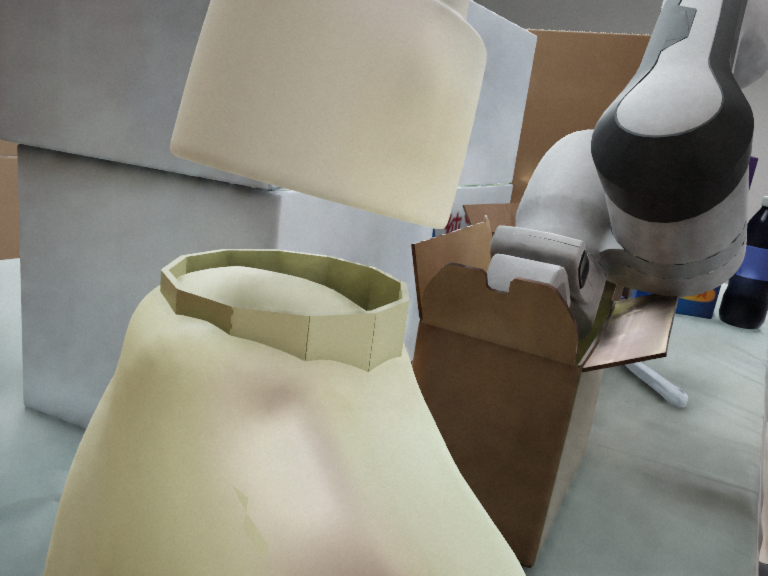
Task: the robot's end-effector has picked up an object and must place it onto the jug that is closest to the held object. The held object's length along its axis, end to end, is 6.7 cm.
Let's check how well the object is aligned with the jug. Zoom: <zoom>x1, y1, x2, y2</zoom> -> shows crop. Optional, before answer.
<zoom>90, 0, 560, 470</zoom>
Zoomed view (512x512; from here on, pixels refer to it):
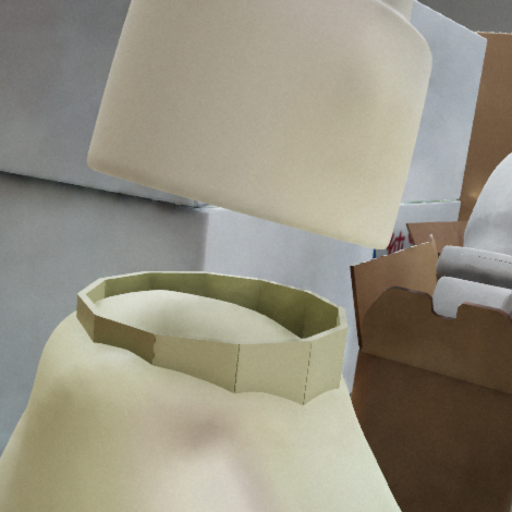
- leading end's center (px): (240, 211)
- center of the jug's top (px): (218, 301)
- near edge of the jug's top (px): (212, 342)
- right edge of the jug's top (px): (349, 314)
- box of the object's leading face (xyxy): [86, 168, 386, 252]
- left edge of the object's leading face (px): (88, 168)
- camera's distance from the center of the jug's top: 13.8 cm
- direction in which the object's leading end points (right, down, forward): [-0.27, 0.96, 0.12]
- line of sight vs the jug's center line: 75°
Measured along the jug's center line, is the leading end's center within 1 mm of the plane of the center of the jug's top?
no
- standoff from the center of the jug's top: 17.6 mm
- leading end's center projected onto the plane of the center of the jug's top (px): (231, 300)
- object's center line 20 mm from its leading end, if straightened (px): (251, 102)
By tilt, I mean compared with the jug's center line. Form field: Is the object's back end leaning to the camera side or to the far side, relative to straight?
The back end leans 7° to the far side.
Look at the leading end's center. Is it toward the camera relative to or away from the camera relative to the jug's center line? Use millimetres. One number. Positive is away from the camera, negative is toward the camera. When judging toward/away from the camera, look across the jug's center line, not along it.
2.2
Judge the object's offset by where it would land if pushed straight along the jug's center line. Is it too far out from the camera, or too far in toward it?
Too far out from the camera, 2.2 mm.
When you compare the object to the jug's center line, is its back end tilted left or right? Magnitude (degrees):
9° right
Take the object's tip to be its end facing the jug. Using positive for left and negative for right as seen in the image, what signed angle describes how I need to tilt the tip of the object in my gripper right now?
-9°
